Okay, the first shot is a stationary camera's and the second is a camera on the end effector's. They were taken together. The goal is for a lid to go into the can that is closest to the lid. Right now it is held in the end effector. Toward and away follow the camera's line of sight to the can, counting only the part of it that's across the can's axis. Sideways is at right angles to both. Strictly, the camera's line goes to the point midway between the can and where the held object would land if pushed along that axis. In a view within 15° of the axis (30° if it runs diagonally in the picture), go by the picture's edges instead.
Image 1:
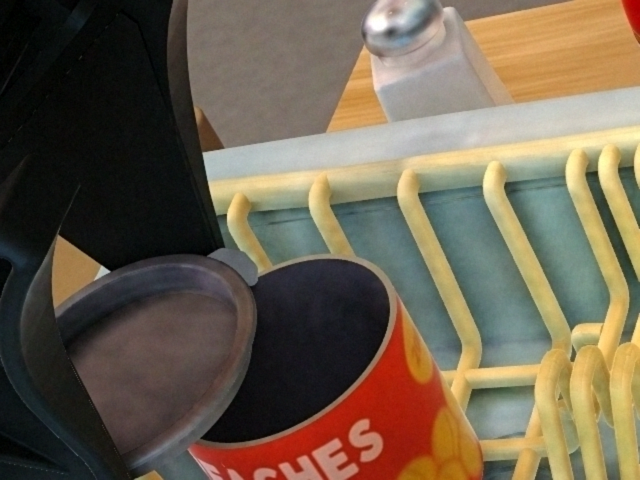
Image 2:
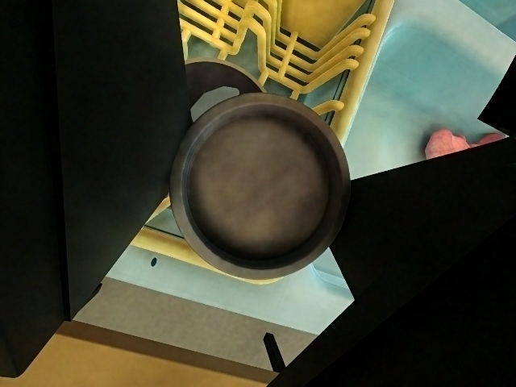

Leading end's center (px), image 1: (137, 385)
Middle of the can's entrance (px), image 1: (277, 348)
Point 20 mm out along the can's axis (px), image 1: (239, 289)
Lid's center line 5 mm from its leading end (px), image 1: (126, 371)
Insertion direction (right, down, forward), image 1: [0.42, 0.70, 0.57]
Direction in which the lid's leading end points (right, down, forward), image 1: [0.42, 0.69, 0.60]
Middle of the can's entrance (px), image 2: (212, 129)
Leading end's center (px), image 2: (262, 187)
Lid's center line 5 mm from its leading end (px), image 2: (266, 188)
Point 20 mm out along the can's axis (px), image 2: (212, 116)
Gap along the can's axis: 1.9 cm
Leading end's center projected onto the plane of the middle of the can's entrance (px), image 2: (253, 186)
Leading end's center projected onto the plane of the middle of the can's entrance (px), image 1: (177, 441)
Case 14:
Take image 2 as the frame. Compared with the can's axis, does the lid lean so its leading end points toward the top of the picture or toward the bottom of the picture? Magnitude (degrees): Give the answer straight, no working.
0°
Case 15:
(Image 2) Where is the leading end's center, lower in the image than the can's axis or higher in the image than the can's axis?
Lower
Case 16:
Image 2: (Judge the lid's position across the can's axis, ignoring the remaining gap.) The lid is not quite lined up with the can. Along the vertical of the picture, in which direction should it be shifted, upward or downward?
Upward
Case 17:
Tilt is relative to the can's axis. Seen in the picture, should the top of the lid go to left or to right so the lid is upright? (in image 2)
left
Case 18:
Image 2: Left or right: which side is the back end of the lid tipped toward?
Right
